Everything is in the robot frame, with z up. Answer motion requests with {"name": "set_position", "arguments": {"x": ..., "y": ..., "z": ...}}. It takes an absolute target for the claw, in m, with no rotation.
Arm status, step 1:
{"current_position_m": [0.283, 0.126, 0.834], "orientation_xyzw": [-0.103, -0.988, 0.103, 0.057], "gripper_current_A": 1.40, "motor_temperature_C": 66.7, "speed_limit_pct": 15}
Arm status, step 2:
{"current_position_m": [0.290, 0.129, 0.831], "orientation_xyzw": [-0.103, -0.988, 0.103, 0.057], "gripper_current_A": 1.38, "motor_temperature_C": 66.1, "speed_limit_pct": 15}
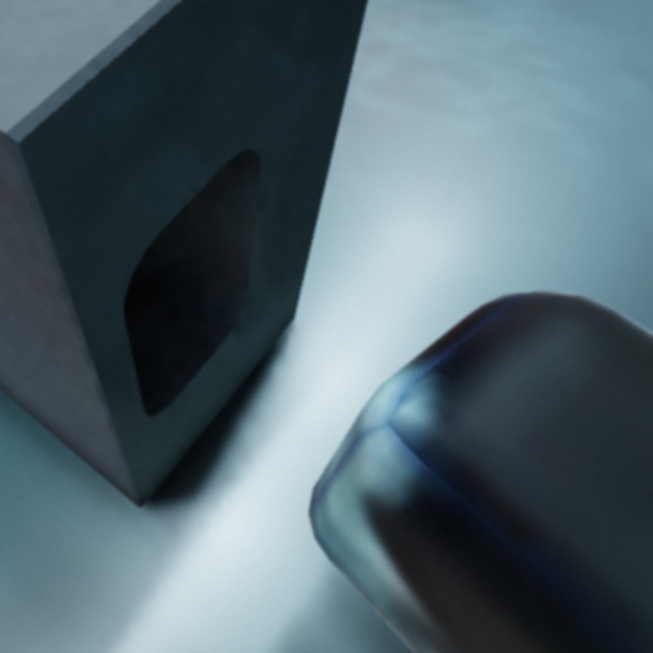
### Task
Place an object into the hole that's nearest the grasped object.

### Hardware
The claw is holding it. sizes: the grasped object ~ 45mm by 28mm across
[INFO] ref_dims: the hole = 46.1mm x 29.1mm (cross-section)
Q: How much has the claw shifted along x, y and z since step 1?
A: [0.007, 0.003, -0.003]

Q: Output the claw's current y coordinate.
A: 0.129 m
